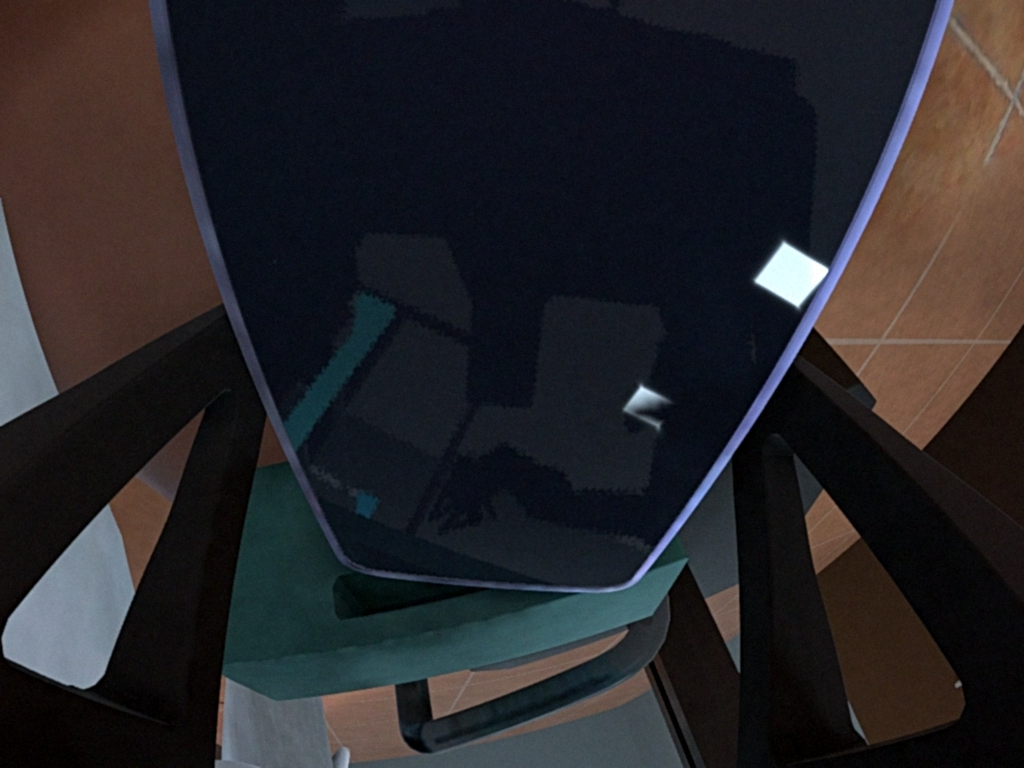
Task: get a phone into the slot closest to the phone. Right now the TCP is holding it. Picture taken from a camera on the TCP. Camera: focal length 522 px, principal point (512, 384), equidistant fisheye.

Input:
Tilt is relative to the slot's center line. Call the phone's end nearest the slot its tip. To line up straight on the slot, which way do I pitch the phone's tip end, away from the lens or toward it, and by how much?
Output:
Toward the lens, 2.9°
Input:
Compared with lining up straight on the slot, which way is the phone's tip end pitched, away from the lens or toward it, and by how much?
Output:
Away from the lens, 2.9°
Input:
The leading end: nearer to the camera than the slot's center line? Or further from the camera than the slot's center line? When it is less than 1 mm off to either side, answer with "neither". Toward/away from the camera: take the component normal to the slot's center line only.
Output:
Nearer
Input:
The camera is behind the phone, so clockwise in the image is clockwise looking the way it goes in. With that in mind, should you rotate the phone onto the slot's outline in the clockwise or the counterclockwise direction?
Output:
Rotate it in the counterclockwise direction.
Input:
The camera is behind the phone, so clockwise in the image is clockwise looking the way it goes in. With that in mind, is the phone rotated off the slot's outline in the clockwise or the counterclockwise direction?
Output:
It's rotated off in the clockwise direction.
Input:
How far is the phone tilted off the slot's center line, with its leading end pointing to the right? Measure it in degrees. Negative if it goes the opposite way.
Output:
-5.2
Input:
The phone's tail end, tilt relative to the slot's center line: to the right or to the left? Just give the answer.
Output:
Right
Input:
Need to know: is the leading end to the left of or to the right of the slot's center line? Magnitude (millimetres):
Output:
Right, 4.5 mm
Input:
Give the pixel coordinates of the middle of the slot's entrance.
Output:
(471, 570)
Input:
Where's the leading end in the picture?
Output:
(488, 568)
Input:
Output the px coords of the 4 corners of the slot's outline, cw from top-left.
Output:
(331, 577), (598, 514), (615, 554), (335, 621)
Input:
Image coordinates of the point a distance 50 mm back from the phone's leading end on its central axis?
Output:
(498, 468)
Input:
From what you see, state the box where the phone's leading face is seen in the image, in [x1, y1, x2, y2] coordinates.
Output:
[360, 536, 613, 594]
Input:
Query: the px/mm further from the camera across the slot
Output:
3.3
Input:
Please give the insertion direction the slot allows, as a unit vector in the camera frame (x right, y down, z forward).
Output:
[0.02, 0.69, 0.72]
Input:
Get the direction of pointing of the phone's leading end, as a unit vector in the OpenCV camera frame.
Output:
[-0.08, 0.66, 0.74]
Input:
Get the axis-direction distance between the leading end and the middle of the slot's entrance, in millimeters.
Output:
3.1 mm
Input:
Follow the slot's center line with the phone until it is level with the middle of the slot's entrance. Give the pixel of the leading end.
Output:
(488, 572)
